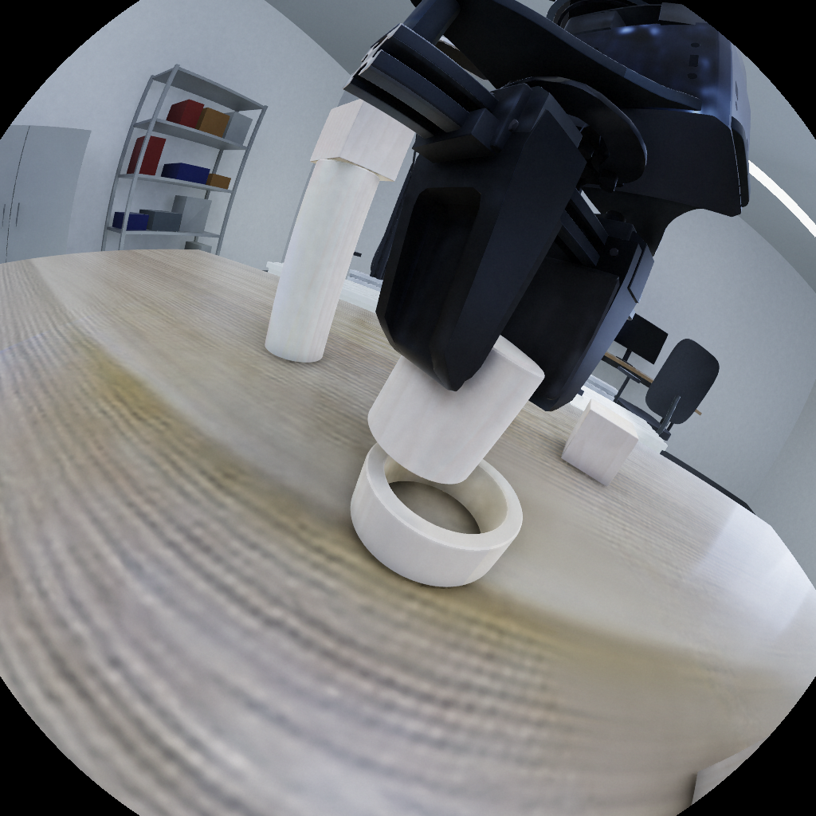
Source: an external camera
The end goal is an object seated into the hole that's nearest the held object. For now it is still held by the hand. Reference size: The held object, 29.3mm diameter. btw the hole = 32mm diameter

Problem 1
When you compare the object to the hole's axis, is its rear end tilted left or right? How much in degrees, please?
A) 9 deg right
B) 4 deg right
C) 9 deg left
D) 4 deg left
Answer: A
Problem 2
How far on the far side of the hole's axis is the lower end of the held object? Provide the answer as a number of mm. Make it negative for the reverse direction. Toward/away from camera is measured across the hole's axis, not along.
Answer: +3.8
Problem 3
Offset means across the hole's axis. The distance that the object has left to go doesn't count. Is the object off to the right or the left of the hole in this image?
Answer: The left
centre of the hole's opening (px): [449, 481]
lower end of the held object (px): [420, 440]
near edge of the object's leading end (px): [403, 467]
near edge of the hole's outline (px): [433, 522]
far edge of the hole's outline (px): [460, 452]
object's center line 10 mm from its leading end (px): [442, 409]
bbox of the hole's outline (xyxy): [384, 441, 508, 532]
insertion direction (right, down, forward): [-0.34, 0.85, 0.41]
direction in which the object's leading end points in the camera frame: [-0.49, 0.77, 0.41]
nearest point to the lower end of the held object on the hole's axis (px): [457, 466]
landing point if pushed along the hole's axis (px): [414, 455]
